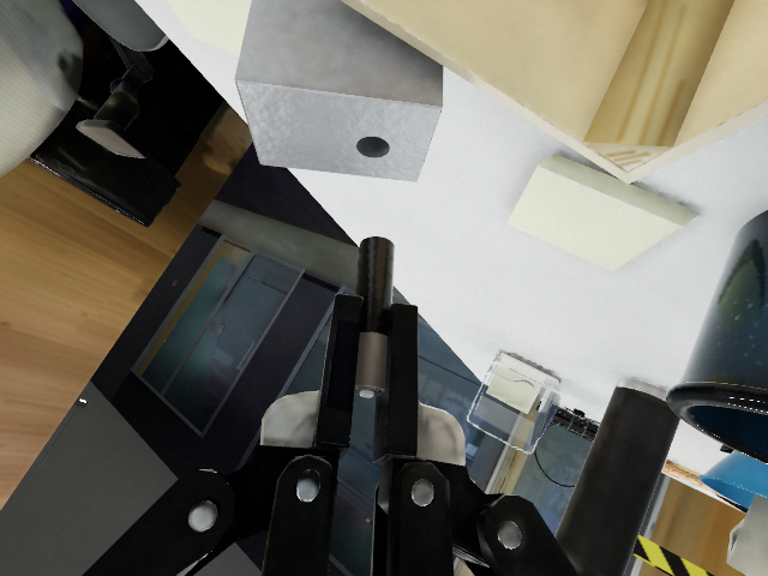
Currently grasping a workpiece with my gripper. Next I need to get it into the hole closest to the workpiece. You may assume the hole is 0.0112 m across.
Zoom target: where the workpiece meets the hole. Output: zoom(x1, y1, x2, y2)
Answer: zoom(220, 90, 540, 410)
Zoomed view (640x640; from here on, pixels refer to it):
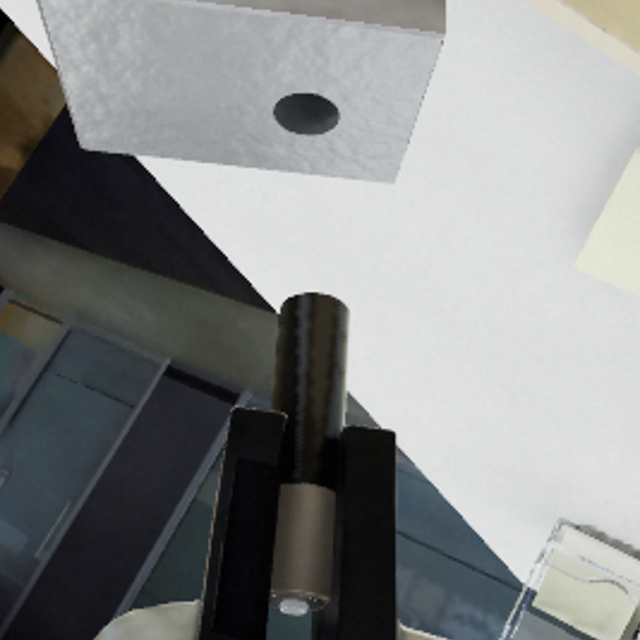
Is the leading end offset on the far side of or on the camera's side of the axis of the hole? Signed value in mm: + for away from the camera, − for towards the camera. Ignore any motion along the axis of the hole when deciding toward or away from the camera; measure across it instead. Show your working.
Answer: Leading end at (315, 311), hole at (306, 114)
Gap along the axis ≈ 37.5 mm
Pushed straight in, it lands at (329, 102)
Its miss has a component of 14.2 px towards the camera
Scale that way ≈ 3.88 px/mm
Offset = 14.2 / 3.88 = 3.7 mm
Final answer: -3.7
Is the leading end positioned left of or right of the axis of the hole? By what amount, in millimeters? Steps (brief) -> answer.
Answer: Leading end at (315, 311), hole at (306, 114)
Gap along the axis ≈ 37.5 mm
Pushed straight in, it lands at (329, 102)
Its miss has a component of 21.5 px right
Scale that way ≈ 6.0 px/mm
Offset = 21.5 / 6.0 = 3.6 mm
Final answer: right, 3.6 mm
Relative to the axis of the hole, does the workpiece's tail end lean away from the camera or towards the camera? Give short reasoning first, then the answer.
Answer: If it were straight, the workpiece would be seen about 66° from end-on
It's seen about 58° from end-on
Its tail end leans 66 - 58 = 8° towards the camera, so its leading end points away from the camera
Final answer: towards
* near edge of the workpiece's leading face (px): (316, 291)
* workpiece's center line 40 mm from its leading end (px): (296, 575)
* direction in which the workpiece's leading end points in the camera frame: [0.05, -0.89, 0.45]
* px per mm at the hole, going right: 5.9
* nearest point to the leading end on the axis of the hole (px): (290, 318)
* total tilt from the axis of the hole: 8°
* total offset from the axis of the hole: 5.1 mm
